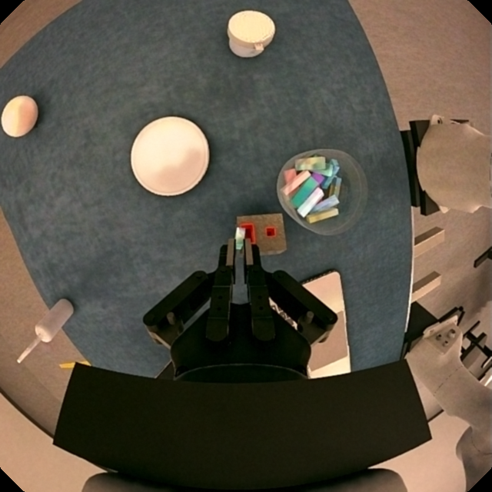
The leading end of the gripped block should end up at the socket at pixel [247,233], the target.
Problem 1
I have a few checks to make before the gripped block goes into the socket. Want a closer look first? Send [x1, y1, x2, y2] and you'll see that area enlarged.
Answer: [190, 190, 290, 290]
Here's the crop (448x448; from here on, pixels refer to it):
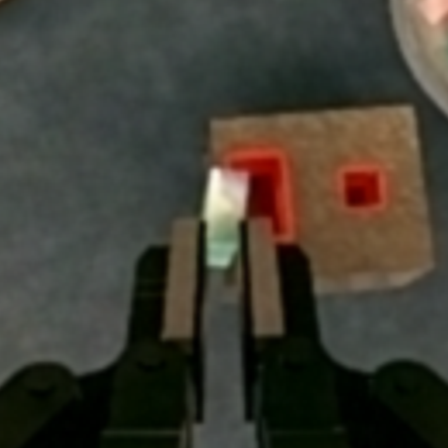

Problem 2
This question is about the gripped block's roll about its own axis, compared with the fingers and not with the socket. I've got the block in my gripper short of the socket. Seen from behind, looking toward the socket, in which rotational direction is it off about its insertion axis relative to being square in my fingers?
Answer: Clockwise

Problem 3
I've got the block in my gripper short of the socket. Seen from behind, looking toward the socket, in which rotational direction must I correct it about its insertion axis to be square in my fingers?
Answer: Counter-clockwise

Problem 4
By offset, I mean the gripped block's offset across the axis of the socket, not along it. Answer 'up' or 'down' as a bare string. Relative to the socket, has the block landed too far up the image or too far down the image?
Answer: down

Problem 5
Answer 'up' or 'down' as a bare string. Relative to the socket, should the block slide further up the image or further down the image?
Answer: up

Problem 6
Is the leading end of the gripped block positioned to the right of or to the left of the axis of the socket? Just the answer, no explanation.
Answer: Left

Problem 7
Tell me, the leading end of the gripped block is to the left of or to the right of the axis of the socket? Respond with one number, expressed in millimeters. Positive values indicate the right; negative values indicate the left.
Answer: -10.8

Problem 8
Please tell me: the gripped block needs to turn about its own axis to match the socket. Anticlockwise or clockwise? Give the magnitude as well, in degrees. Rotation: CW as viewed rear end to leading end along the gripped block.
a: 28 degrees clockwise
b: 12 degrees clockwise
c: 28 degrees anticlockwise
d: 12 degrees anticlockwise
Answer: d

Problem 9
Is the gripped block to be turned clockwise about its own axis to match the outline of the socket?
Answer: No

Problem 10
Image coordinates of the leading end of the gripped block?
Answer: (215, 235)

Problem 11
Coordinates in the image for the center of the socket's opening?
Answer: (258, 197)

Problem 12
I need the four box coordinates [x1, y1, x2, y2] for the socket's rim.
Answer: [229, 156, 288, 238]

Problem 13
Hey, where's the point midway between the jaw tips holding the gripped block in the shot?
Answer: (223, 276)

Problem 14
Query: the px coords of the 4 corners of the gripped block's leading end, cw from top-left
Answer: (203, 203), (233, 207), (226, 266), (196, 263)

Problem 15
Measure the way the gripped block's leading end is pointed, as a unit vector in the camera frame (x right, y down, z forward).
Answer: [-0.09, 0.13, 0.99]

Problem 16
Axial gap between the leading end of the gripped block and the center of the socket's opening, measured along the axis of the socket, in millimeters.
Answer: Hard to tell from nearly end-on: about 0 to 22 mm. A side view would help.

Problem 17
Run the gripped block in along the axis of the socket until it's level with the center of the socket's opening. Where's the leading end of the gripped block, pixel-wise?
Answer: (214, 237)
